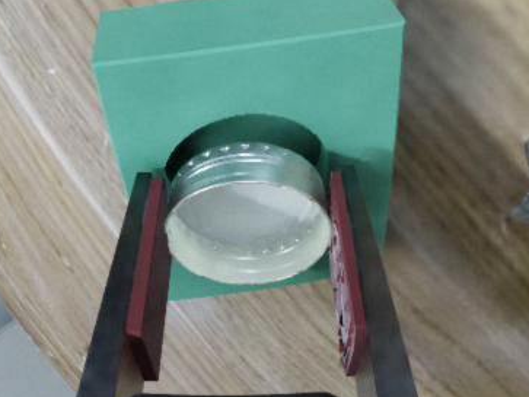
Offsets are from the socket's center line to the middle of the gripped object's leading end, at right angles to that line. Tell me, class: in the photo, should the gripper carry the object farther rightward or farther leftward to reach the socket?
It should carry it farther rightward.

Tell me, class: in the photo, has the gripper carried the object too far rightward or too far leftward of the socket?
It has carried it too far leftward.

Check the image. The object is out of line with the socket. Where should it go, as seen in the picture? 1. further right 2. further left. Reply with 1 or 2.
1

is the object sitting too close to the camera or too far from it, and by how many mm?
too far from the camera, 3.9 mm

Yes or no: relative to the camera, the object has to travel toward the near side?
Yes

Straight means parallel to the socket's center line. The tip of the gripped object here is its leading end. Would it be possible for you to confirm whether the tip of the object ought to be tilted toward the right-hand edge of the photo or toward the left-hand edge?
It ought to be tilted toward the left-hand edge.
